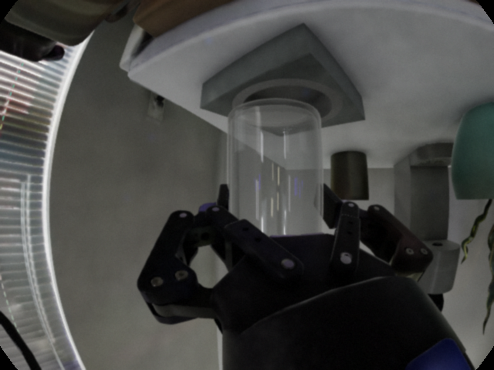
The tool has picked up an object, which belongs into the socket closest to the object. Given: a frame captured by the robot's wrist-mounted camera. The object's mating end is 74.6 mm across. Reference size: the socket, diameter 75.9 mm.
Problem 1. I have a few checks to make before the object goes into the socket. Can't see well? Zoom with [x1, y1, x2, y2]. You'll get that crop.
[130, 10, 380, 260]
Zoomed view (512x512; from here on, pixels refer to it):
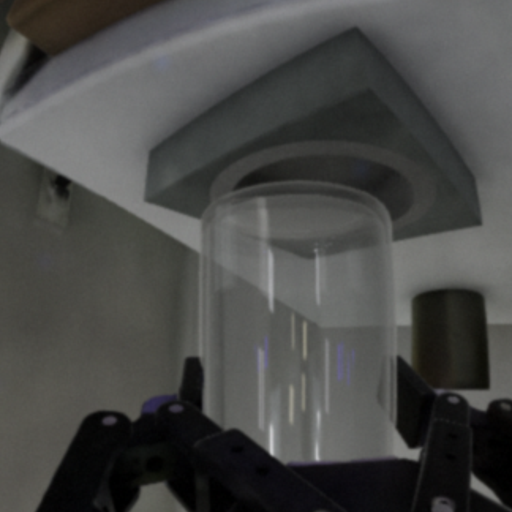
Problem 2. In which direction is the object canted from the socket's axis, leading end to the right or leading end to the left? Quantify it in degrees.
0.8° left
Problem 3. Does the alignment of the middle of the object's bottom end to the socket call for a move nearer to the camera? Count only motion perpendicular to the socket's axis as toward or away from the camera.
no
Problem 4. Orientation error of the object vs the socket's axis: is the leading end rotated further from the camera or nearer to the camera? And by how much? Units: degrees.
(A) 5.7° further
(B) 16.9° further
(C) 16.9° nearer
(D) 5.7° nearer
D
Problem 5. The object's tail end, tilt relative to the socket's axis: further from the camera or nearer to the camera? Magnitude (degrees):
5.7° further
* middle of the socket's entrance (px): [323, 202]
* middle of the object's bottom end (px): [295, 211]
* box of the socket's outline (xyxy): [230, 154, 414, 234]
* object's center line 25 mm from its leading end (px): [297, 272]
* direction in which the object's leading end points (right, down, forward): [-0.01, -1.00, -0.03]
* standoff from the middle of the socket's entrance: 6.6 mm
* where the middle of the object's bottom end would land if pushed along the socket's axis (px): [294, 196]
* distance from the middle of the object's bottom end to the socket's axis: 13.0 mm
